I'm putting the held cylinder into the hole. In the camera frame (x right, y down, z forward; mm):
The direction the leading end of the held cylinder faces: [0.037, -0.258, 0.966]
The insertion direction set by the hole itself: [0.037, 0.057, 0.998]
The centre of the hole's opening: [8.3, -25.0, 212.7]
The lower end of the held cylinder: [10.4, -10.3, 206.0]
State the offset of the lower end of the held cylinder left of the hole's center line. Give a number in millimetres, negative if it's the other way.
-2.4
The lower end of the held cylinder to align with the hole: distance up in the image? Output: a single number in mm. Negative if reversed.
15.1
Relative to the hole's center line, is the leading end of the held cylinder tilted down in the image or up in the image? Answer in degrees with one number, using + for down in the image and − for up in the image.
-18.2
